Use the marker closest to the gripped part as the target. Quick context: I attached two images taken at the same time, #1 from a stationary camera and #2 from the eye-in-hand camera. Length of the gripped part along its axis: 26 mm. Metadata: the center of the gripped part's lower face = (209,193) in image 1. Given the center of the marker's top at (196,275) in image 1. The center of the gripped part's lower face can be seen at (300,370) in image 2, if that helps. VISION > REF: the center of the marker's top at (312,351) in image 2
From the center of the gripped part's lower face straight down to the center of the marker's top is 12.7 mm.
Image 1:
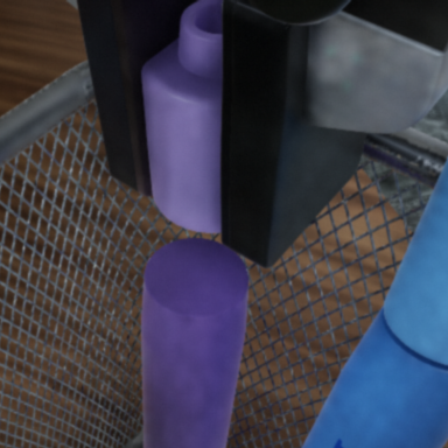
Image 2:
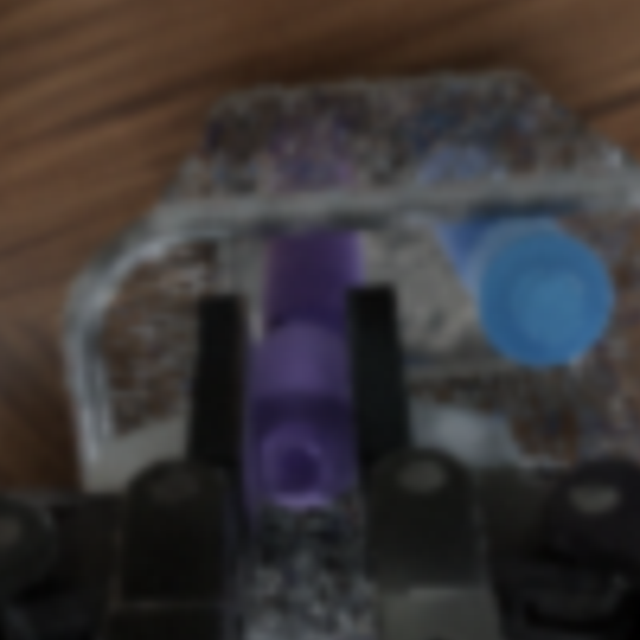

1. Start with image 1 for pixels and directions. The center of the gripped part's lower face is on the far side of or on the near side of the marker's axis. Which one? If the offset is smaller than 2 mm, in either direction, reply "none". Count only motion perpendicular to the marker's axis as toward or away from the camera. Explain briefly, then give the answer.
Image 1: leading end at (209,193), marker at (196,275)
Image 2: leading end at (300,370), marker at (312,351)
Let g be the gap along the axis, d the offset away from image 1's camera, and s the offset to the right in image 1
s ≈ 0.7 mm
In image 1 it looks 11.3 mm out along the axis: 0.65 g + 0.76 d = 11.3
In image 2 it looks 2.6 mm out along the axis: 0.47 g - 0.72 d - 0.51 s = 2.6
Solving: g = 12.6 mm, d = 4.1 mm
=> far side
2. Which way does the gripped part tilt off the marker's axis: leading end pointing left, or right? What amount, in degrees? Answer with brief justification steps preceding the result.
Leading end at (209,193)
20 mm back along its center line: (219,65)
If it were straight, that would be at (223,66)
The difference has a component of 4.4 px left
At about 8.75 px/mm, that's 4.4 / 8.75 = 0.5 mm
Its rear end leans asin(0.5 / 20) = 1° that way, so its leading end points right
=> right, 1°
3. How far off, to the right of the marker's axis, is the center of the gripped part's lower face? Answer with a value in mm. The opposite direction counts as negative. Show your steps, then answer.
Leading end at (209,193), marker at (196,275)
Gap along the axis ≈ 12.7 mm
Pushed straight on, it lands at (202,255)
Its miss has a component of 4.5 px right
Scale that way ≈ 6.71 px/mm
Offset = 4.5 / 6.71 = 0.7 mm
=> 0.7
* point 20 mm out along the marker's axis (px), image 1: (206,173)
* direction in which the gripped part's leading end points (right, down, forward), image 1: [0.08, 0.58, 0.81]
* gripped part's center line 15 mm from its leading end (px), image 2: (299,425)
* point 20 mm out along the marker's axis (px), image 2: (315,418)
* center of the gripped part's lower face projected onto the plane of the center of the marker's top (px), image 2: (299,330)
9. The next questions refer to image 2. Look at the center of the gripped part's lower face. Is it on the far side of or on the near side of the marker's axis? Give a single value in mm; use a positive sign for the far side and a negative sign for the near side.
-3.7
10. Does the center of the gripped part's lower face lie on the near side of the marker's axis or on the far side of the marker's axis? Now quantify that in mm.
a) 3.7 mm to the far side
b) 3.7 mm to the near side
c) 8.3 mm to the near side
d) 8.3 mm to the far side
b
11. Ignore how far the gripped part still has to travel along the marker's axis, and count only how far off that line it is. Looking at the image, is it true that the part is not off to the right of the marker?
Yes
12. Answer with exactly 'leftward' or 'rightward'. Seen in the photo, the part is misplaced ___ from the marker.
leftward
